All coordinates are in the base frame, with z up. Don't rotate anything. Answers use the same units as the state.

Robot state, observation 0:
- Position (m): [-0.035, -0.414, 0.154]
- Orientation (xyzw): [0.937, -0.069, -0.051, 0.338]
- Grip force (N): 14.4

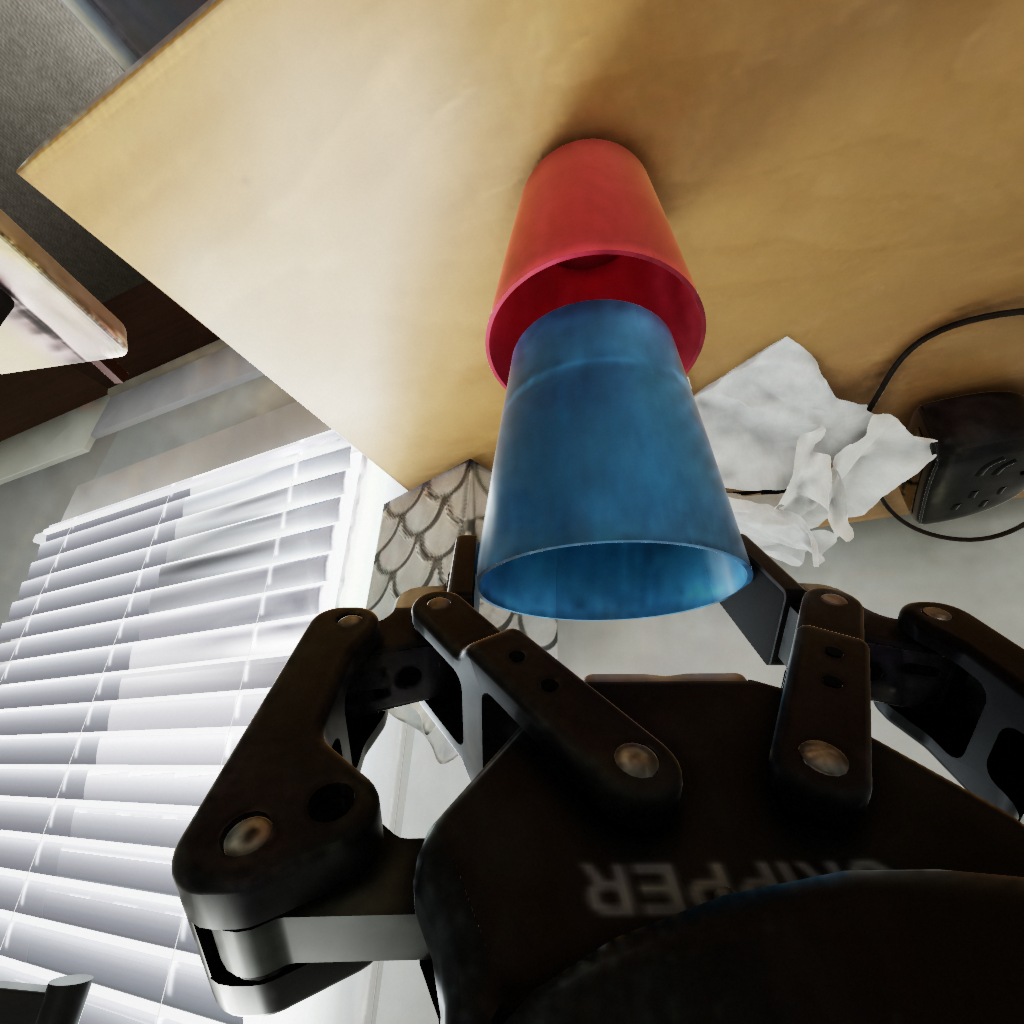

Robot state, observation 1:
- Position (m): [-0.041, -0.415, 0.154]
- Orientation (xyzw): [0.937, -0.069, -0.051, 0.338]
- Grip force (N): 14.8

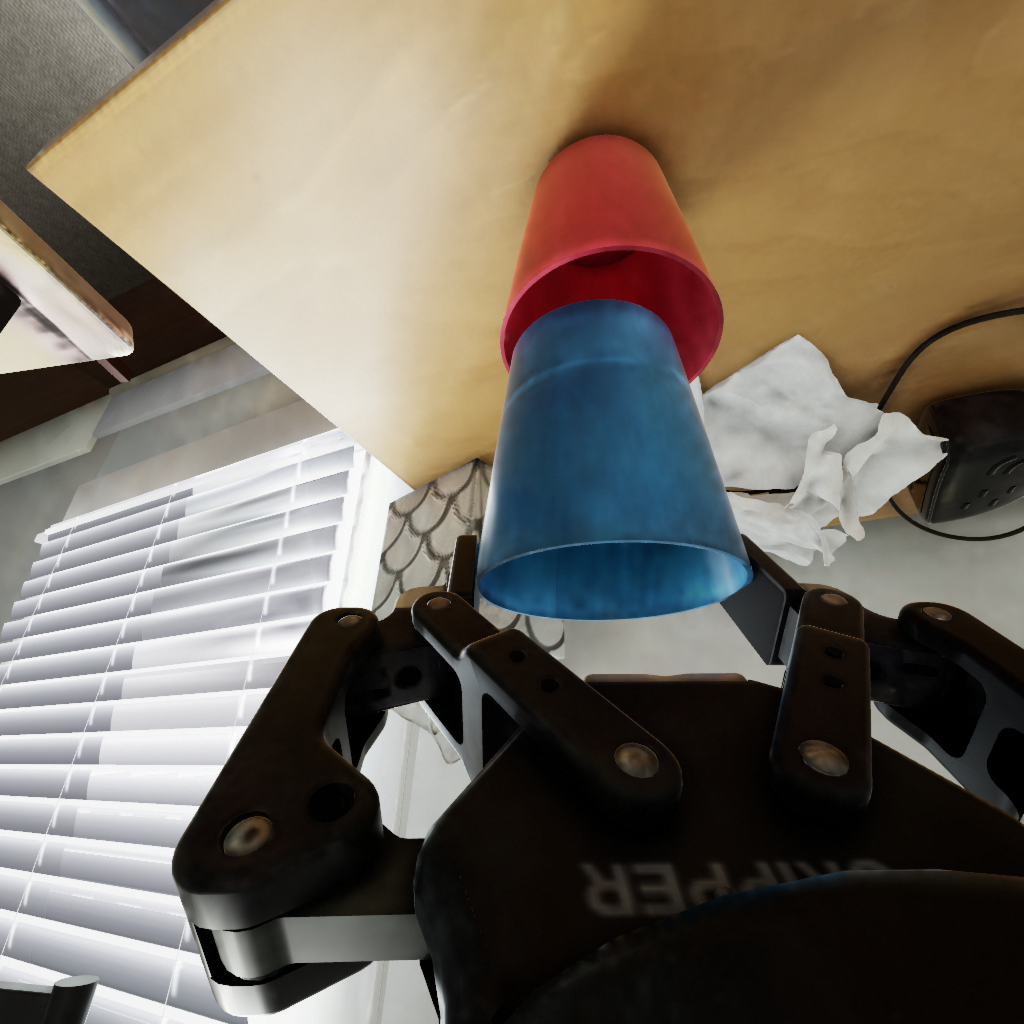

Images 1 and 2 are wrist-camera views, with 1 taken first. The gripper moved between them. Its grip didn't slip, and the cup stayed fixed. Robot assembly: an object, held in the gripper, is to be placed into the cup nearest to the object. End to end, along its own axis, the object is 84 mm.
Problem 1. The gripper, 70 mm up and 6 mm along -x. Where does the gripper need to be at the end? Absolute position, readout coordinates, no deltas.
[-0.047, -0.415, 0.224]

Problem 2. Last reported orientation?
[0.937, -0.069, -0.051, 0.338]

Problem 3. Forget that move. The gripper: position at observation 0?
[-0.035, -0.414, 0.154]
